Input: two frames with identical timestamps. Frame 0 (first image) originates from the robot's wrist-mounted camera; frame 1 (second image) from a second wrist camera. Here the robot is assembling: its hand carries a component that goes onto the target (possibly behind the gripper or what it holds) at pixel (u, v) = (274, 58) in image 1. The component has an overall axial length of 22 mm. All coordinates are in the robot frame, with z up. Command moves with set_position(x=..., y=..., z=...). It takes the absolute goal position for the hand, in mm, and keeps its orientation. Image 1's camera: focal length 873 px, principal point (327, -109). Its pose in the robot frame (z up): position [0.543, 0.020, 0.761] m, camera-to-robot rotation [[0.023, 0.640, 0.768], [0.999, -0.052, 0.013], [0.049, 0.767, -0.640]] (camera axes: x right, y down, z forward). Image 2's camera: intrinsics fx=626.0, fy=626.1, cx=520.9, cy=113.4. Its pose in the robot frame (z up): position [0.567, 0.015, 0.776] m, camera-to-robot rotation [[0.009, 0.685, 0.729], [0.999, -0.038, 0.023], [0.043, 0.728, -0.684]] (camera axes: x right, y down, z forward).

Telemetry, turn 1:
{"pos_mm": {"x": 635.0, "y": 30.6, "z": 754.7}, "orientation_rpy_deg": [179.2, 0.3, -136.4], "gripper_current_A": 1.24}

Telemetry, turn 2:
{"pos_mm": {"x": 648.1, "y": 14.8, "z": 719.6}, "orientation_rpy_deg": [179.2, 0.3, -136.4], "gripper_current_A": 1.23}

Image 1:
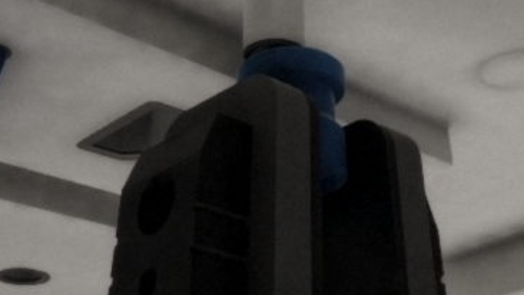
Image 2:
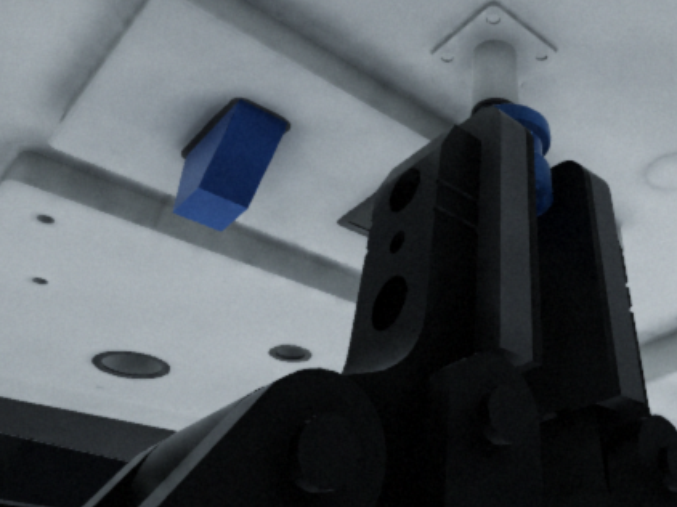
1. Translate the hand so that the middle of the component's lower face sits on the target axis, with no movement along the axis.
set_position(x=645.1, y=12.8, z=719.6)
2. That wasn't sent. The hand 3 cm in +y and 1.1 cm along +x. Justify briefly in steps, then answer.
Now at {"x": 648.1, "y": 14.8, "z": 719.6}
Move by {"x": 11.0, "y": 30.0, "z": 0.0}
x: 648.1 + 11.0 = 659.1
y: 14.8 + 30.0 = 44.8
z: 719.6 + 0.0 = 719.6
=> set_position(x=659.1, y=44.8, z=719.6)
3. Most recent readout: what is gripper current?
1.23 A
